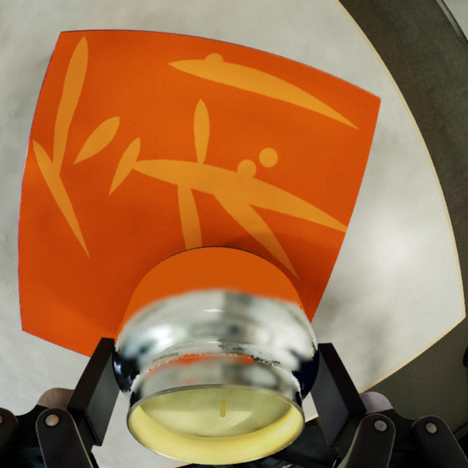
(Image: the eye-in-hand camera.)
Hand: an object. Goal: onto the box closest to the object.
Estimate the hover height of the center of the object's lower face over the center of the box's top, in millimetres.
26.2 mm
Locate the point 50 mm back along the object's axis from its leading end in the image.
[215, 410]
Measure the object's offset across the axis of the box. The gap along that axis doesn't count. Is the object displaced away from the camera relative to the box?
Yes
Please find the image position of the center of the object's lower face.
[215, 320]
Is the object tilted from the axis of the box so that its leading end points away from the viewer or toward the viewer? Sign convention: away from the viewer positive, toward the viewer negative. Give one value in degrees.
-10.2
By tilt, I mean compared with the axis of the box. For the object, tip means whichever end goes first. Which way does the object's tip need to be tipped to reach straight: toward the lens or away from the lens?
Away from the lens, by 10.2°.
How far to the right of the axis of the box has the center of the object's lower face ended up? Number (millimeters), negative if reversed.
-24.3
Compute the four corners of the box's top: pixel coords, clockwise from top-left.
[213, 37], [383, 98], [273, 400], [135, 373]
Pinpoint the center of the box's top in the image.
[253, 245]
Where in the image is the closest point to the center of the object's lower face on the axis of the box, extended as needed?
[260, 260]
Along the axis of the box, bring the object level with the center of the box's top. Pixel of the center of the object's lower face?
[216, 297]
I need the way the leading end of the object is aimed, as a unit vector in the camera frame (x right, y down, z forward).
[-0.01, -0.47, 0.88]
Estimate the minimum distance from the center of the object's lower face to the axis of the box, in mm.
36.2 mm
